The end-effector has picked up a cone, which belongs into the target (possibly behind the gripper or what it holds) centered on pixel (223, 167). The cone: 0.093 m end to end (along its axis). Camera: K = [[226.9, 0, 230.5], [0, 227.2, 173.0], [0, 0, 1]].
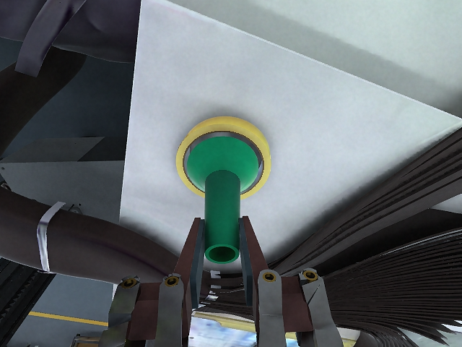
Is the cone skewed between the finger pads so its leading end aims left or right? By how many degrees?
1° right
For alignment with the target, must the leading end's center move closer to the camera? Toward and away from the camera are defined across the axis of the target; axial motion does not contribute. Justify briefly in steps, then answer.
Leading end at (222, 167), target at (223, 167)
Gap along the axis ≈ 7.7 mm
Pushed straight in, it lands at (223, 163)
Its miss has a component of 3.8 px closer to the camera
Scale that way ≈ 0.85 px/mm
Offset = 3.8 / 0.85 = 4.5 mm
Answer: no
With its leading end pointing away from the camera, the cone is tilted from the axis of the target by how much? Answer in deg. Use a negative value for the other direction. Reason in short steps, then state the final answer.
If it were straight, the cone would be seen about 32° from end-on
It's seen about 37° from end-on
Its tail end leans 37 - 32 = 5° farther from the camera, so its leading end points closer to the camera
Answer: -5
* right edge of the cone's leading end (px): (258, 169)
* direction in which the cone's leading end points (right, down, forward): [-0.02, -0.62, 0.79]
